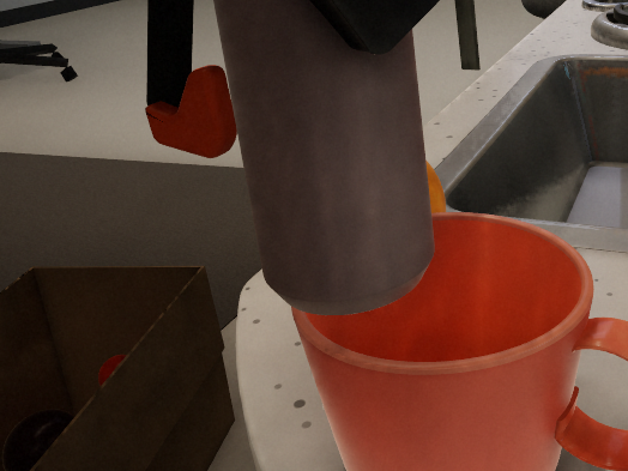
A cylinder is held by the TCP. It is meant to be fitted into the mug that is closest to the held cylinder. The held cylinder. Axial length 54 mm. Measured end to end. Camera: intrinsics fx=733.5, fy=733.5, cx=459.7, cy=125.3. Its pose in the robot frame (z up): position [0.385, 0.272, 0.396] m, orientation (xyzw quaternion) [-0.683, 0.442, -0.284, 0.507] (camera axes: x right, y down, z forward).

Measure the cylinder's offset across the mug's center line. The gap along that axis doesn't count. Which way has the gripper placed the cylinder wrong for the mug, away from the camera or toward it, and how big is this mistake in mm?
Toward the camera, 18.7 mm.
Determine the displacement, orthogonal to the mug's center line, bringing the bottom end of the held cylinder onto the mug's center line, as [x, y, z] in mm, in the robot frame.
[24.2, -2.6, 0.0]
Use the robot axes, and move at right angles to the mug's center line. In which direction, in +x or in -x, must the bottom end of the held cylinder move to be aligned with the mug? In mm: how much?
+x, 24.2 mm
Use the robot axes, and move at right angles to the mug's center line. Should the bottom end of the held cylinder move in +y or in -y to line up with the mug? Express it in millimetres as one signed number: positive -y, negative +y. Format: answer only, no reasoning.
2.6
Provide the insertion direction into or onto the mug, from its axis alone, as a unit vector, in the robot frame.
[0.00, 0.00, -1.00]
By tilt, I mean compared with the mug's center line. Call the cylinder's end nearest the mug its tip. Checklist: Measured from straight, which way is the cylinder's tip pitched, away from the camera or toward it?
The tip is pitched 2° toward the camera.
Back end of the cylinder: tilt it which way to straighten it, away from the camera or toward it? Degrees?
Toward the camera, 2°
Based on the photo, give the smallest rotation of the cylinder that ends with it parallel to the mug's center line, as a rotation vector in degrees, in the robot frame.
[2, -1, 0]
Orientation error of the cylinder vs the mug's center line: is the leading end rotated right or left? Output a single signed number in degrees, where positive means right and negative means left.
1
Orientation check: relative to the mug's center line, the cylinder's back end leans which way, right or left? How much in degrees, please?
left, 1 degree
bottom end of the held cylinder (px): (353, 277)
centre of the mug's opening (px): (442, 277)
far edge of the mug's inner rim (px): (430, 217)
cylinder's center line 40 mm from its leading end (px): (319, 35)
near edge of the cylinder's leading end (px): (351, 317)
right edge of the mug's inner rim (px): (577, 261)
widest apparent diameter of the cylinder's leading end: 154 px
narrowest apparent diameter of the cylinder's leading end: 72 px
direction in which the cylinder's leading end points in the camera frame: [0.08, 0.95, 0.29]
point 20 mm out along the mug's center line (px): (434, 182)
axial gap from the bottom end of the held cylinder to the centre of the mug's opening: 12.8 mm
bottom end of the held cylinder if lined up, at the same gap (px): (437, 217)
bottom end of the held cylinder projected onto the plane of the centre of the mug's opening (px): (361, 344)
